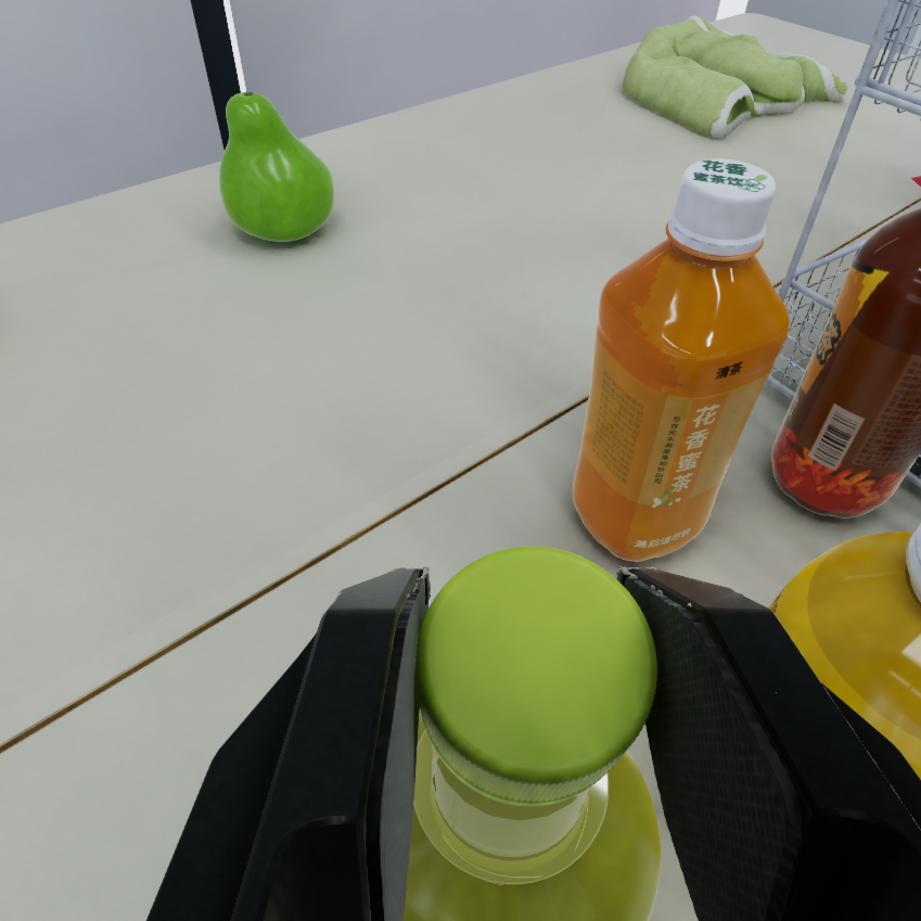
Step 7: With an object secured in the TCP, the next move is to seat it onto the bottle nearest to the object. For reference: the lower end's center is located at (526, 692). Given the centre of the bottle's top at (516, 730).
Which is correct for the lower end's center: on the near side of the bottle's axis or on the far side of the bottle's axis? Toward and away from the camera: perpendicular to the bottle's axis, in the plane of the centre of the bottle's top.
far side
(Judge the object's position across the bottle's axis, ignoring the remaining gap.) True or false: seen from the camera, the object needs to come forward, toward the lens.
True
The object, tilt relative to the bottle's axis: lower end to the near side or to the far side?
far side
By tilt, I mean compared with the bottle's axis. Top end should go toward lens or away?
away
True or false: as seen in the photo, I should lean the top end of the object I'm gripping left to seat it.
True
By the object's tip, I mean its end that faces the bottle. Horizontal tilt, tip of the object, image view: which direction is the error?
Left
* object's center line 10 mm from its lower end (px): (532, 671)
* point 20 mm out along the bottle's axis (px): (525, 661)
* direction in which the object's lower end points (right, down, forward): [-0.03, 0.51, 0.86]
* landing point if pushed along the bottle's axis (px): (523, 710)
